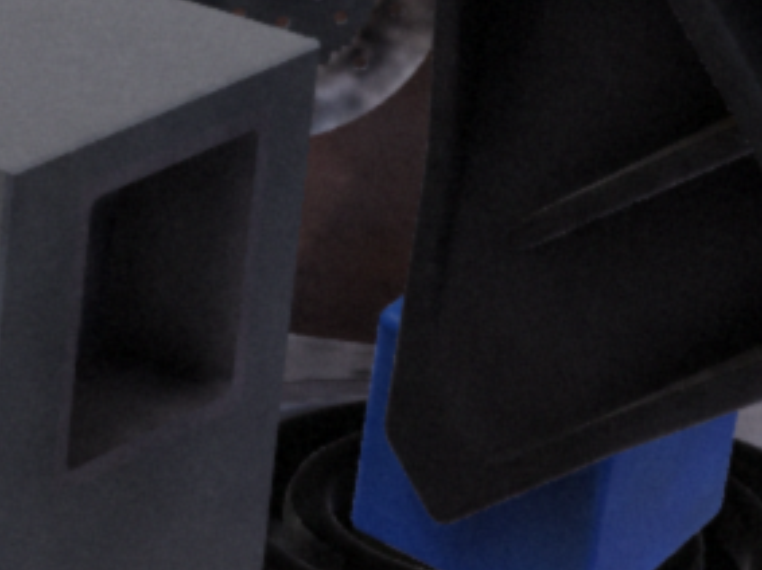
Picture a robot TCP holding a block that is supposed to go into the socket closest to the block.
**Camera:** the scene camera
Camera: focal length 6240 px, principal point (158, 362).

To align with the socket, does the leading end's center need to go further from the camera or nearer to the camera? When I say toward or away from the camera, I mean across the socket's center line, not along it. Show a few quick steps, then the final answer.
Leading end at (438, 357), socket at (163, 298)
Gap along the axis ≈ 35.0 mm
Pushed straight in, it lands at (166, 267)
Its miss has a component of 7.0 px nearer to the camera
Scale that way ≈ 4.45 px/mm
Offset = 7.0 / 4.45 = 1.6 mm
So: further

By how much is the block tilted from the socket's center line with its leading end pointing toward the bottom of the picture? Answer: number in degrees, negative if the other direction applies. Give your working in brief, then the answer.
Leading end at (438, 357)
20 mm back along its center line: (595, 434)
If it were straight, that would be at (599, 410)
The difference has a component of 23.7 px toward the bottom of the picture
At about 9.48 px/mm, that's 23.7 / 9.48 = 2.5 mm
Its tail end leans asin(2.5 / 20) = 7° that way, so its leading end points toward the top of the picture
So: -7

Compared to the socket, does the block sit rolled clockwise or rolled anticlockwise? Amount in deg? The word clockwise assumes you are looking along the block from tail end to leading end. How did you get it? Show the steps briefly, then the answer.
Across its leading end, its midline runs from (422, 464) to (454, 248)
Matched to the socket, that would run from (407, 474) to (469, 238)
So it's rolled about 12° anticlockwise
So: 12° anticlockwise

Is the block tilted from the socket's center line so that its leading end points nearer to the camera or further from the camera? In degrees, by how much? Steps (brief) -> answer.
If it were straight, the block would be seen about 63° from end-on
It's seen about 67° from end-on
Its tail end leans 67 - 63 = 4° further from the camera, so its leading end points nearer to the camera
So: 4° nearer

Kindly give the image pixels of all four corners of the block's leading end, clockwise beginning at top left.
(374, 310), (531, 187), (497, 401), (344, 528)

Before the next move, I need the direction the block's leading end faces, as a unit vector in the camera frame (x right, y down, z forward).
[-0.81, -0.41, 0.42]

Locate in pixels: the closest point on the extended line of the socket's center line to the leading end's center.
(434, 388)
